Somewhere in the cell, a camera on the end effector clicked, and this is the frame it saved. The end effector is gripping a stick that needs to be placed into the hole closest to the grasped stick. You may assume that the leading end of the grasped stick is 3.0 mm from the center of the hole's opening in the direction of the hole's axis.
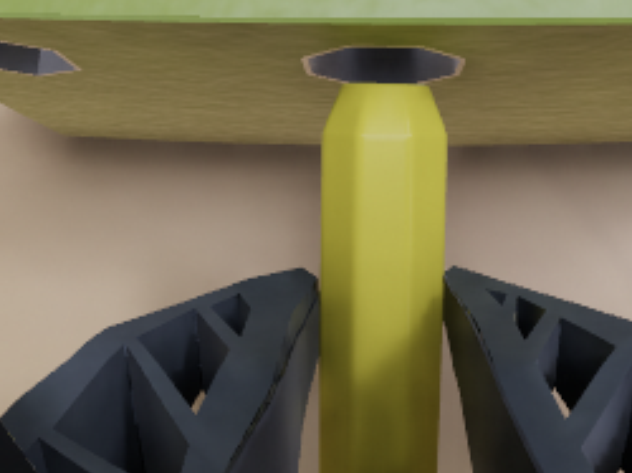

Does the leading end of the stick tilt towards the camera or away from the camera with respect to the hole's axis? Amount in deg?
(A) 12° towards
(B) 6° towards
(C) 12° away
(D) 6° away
A
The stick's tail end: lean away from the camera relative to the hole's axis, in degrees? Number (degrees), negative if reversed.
12
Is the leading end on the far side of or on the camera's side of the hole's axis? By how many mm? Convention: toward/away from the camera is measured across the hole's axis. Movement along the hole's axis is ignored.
Camera's side, 2.1 mm
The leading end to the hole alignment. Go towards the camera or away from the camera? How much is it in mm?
Away, 2.1 mm
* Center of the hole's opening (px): (383, 67)
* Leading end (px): (385, 83)
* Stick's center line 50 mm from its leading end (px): (378, 417)
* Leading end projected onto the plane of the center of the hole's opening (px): (385, 63)
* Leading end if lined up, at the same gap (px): (383, 87)
